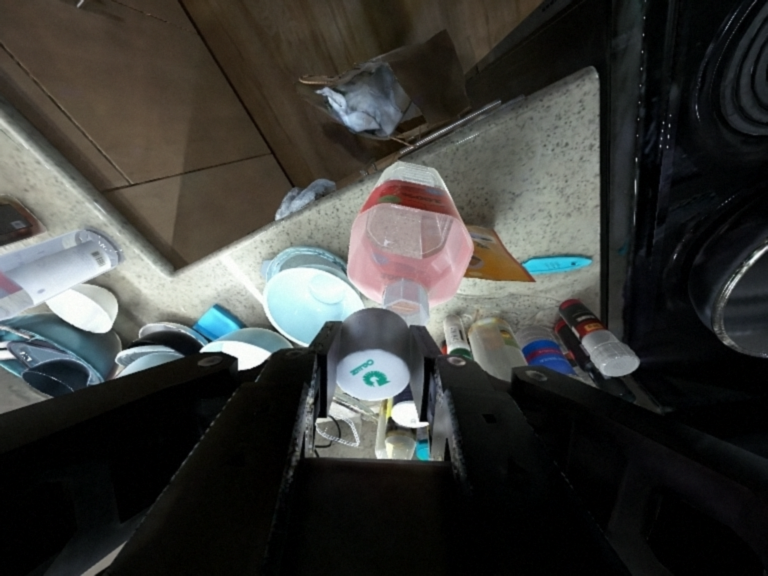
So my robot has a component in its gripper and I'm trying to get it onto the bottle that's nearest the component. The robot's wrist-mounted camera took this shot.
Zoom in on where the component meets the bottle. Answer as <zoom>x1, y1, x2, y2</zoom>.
<zoom>310, 230, 490, 410</zoom>
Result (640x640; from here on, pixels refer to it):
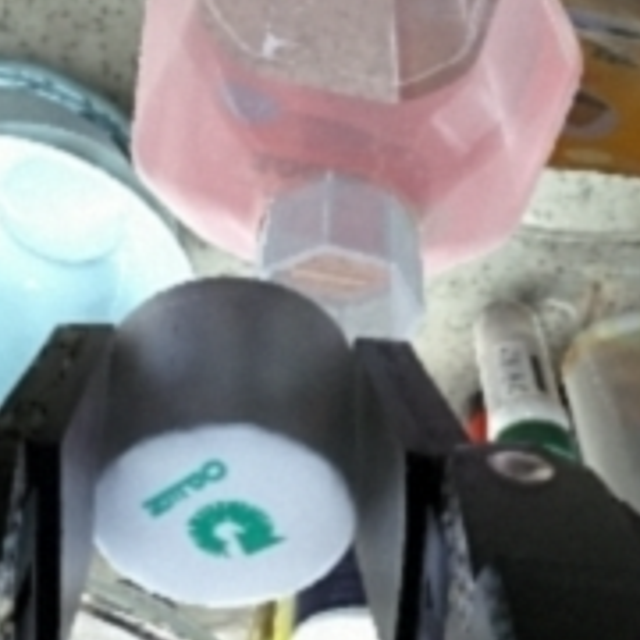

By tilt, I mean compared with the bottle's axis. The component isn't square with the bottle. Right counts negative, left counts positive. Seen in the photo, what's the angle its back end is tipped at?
-6°

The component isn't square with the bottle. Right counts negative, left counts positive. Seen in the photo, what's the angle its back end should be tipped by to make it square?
6°

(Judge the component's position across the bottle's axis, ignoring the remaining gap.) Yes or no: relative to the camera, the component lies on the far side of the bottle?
No

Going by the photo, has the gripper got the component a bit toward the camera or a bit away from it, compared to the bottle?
A bit toward the camera, 5 mm.

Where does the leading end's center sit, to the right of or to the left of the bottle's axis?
Left

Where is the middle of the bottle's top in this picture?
[332, 317]

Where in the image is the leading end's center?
[229, 377]

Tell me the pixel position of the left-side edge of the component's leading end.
[103, 370]

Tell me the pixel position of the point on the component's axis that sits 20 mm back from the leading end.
[224, 498]

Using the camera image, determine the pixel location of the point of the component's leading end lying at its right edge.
[354, 384]

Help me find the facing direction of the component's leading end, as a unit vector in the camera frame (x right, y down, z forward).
[0.00, -0.50, 0.87]

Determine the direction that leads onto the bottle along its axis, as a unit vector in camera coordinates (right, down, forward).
[0.10, -0.56, 0.82]

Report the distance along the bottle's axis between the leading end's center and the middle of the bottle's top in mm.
19 mm

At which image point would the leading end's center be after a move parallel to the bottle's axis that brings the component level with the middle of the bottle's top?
[246, 283]

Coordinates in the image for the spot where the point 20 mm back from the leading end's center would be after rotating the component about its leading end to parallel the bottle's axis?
[206, 506]

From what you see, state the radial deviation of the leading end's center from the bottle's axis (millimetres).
14 mm
